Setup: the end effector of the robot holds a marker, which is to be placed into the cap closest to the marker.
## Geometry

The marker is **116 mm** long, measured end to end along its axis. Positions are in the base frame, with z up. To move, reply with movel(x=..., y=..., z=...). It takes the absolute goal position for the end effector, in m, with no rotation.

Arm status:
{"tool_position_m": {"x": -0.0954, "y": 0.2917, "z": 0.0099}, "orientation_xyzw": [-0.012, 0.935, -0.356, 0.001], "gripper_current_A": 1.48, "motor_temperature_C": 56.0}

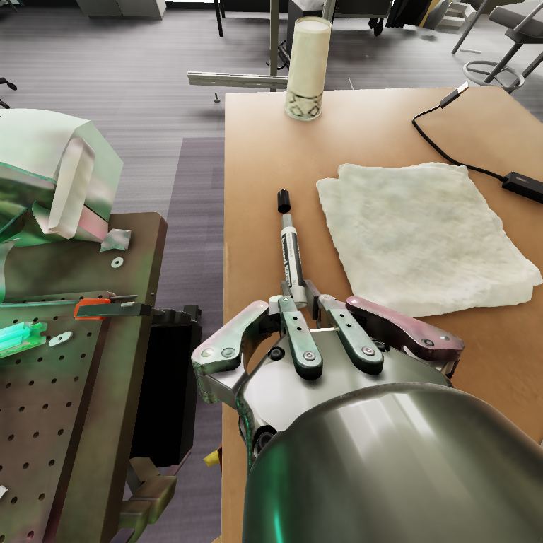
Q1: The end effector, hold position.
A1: movel(x=-0.0954, y=0.2917, z=0.0099)
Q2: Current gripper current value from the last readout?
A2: 1.48 A
